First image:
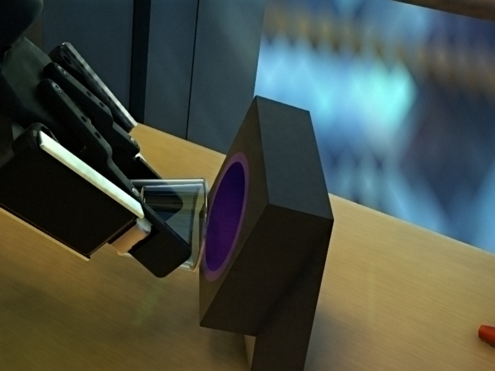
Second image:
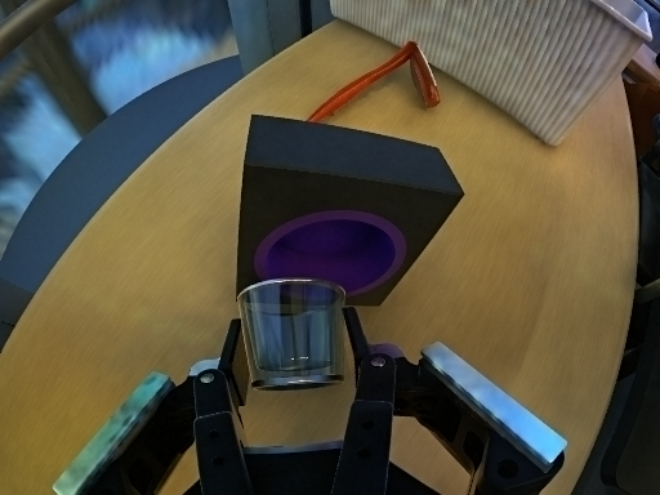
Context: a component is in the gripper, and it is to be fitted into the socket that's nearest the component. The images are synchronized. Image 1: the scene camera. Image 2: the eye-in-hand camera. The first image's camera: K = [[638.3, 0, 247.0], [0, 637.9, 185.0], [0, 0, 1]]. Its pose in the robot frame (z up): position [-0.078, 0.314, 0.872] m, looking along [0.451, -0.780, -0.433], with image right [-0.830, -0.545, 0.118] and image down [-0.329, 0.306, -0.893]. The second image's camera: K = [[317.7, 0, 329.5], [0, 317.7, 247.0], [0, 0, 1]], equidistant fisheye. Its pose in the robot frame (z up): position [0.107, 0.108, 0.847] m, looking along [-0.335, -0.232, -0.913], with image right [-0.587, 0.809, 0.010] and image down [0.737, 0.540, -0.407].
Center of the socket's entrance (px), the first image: (224, 216)
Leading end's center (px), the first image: (199, 224)
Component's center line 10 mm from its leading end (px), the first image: (180, 222)
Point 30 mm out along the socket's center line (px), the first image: (164, 201)
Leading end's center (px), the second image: (291, 298)
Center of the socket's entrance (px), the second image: (331, 263)
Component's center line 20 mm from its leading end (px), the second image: (294, 341)
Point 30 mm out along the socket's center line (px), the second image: (340, 330)
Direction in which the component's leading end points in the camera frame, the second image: [-0.11, -0.87, 0.48]
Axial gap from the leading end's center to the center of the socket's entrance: 5 mm
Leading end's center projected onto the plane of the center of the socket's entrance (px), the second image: (291, 289)
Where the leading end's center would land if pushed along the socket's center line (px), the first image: (208, 226)
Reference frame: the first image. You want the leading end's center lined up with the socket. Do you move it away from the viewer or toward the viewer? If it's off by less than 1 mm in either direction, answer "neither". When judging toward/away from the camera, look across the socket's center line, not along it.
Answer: Toward
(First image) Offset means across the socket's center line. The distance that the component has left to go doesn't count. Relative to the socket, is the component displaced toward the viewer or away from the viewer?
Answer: Away from the viewer
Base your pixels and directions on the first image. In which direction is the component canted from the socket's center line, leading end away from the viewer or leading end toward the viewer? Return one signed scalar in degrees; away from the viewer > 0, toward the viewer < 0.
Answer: -4
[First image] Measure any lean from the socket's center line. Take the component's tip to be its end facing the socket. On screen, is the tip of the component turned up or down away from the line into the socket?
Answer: up
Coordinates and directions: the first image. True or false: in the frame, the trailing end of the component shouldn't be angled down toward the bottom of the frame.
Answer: True
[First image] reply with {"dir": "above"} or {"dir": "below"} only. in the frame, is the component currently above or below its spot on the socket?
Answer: {"dir": "below"}
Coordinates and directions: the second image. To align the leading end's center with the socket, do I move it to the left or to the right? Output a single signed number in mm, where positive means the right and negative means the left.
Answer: 19
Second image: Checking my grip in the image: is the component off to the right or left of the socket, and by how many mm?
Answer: Left, 19 mm
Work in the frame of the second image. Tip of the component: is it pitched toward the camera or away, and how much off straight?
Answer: Toward, 8°
